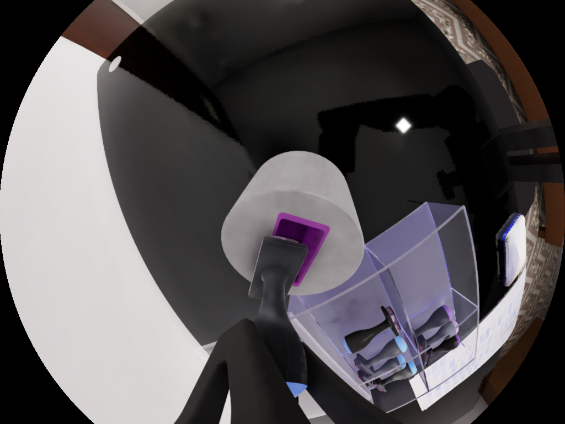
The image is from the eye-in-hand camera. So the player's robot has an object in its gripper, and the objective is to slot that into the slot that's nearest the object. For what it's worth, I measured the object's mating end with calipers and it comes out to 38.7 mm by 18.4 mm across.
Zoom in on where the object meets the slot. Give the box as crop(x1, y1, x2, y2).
crop(150, 160, 380, 390)
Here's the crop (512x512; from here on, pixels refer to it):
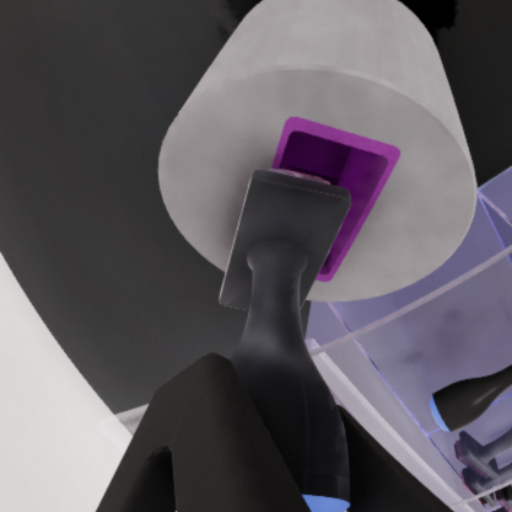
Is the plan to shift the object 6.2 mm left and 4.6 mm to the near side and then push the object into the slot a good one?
Not yet. That move goes the wrong way. Swing the object's back end 7 degrees left and 5 degrees to the far side, pivoting on its leading end. Move the object 6.2 mm right and 4.6 mm to the near side. Then slide it straight in.
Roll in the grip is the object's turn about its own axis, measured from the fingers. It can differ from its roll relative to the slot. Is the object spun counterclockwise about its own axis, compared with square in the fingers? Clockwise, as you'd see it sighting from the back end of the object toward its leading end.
Yes
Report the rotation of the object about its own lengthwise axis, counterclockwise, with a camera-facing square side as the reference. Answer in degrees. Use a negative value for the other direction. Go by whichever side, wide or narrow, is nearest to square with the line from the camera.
-12
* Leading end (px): (279, 231)
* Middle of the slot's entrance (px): (312, 214)
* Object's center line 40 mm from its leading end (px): (269, 407)
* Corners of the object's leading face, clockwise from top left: (268, 163), (331, 177), (287, 283), (236, 273)
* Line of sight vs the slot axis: 46 degrees
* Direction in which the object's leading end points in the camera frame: [0.01, -0.49, 0.87]
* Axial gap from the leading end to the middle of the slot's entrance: 2.5 mm
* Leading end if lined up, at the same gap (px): (310, 222)
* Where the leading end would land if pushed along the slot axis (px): (280, 223)
